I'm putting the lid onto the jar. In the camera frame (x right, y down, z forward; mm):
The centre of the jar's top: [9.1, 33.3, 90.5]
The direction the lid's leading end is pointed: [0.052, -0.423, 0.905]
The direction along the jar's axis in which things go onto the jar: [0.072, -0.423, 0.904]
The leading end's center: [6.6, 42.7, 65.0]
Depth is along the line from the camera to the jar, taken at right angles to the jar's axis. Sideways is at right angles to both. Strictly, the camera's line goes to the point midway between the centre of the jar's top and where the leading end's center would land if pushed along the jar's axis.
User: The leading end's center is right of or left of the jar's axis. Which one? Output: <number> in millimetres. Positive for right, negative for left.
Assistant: -0.4
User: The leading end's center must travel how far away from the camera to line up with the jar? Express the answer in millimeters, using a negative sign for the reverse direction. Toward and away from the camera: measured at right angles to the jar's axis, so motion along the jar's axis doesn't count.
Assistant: 2.3
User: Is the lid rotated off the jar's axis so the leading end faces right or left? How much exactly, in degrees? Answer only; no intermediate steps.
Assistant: 1° left
